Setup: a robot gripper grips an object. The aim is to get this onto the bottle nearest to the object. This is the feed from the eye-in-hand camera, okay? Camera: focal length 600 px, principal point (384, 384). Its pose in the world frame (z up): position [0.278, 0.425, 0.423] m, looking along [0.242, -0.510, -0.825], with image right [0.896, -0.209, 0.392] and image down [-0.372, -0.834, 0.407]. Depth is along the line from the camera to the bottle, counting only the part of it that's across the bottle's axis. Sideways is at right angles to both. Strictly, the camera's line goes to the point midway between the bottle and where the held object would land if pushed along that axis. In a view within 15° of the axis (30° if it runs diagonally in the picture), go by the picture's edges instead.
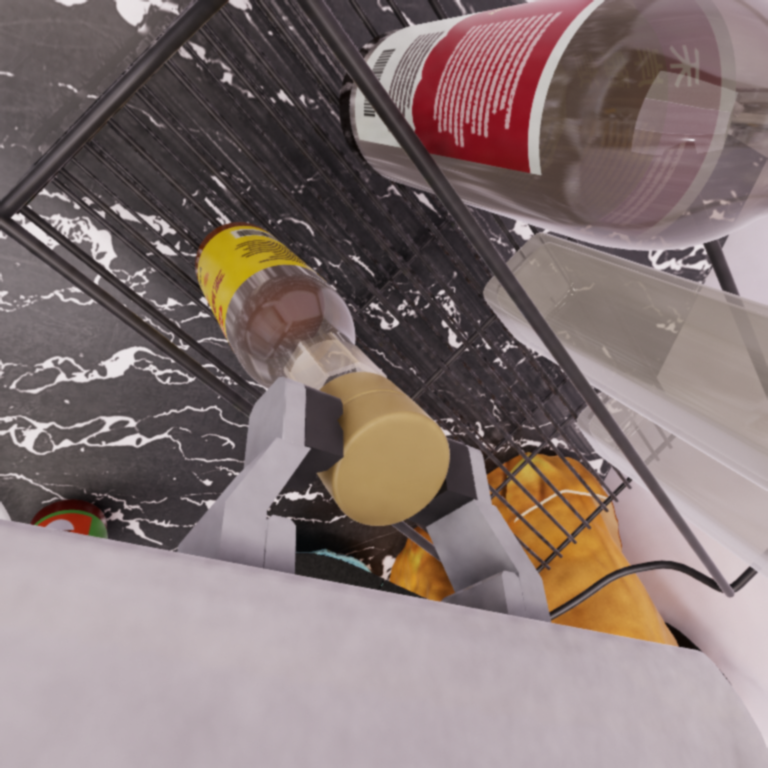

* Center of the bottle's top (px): (350, 404)
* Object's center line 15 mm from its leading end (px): (375, 449)
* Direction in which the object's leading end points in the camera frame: [-0.39, -0.36, 0.85]
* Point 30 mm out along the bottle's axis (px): (397, 464)
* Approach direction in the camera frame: [-0.39, -0.41, 0.83]
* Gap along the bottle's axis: 2.8 mm
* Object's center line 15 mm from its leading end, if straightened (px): (375, 452)
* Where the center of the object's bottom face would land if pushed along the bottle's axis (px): (350, 418)
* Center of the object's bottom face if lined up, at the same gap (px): (353, 409)

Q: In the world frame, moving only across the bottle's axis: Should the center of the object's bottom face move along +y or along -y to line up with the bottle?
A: +y

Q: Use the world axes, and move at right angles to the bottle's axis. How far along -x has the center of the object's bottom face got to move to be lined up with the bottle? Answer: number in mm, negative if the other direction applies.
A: -1.1

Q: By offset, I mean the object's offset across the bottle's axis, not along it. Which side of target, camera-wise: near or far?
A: Far.

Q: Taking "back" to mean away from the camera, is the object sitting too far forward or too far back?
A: too far back

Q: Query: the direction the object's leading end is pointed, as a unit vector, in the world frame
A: [-0.01, -0.05, -1.00]

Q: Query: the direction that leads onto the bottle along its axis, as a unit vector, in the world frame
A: [0.00, 0.00, -1.00]

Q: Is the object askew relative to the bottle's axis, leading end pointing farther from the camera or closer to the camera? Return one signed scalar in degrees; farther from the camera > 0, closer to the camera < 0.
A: 3
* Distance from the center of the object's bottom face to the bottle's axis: 4.2 mm
